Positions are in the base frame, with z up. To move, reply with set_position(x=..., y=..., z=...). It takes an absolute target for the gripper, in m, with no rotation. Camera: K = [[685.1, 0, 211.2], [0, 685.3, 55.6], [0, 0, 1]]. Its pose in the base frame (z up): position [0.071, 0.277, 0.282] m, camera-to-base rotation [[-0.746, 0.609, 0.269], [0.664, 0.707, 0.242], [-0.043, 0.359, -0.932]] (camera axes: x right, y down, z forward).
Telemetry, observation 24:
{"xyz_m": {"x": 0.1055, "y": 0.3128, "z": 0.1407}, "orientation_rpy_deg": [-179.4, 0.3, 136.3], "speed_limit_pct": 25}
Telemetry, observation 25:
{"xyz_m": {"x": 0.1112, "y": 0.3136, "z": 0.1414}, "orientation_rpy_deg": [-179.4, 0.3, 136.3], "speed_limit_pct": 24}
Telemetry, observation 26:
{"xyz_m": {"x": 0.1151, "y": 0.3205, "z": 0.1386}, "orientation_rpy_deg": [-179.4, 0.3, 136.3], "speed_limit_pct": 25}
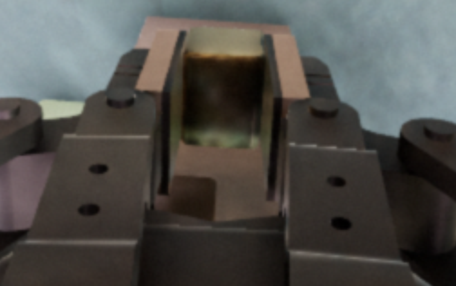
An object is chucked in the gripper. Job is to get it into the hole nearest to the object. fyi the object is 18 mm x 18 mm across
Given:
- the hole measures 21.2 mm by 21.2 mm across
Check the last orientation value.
[-179.4, 0.3, 136.3]
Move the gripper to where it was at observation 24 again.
set_position(x=0.1055, y=0.3128, z=0.1407)
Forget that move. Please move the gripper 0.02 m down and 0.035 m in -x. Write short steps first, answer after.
Now at {"x": 0.1151, "y": 0.3205, "z": 0.1386}
Move by {"x": -0.0350, "y": 0.0000, "z": -0.0200}
x: 0.1151 - 0.0350 = 0.0801
y: 0.3205 + 0.0000 = 0.3205
z: 0.1386 - 0.0200 = 0.1186
Answer: set_position(x=0.0801, y=0.3205, z=0.1186)
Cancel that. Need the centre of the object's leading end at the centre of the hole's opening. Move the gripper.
set_position(x=0.1347, y=0.3251, z=0.1428)
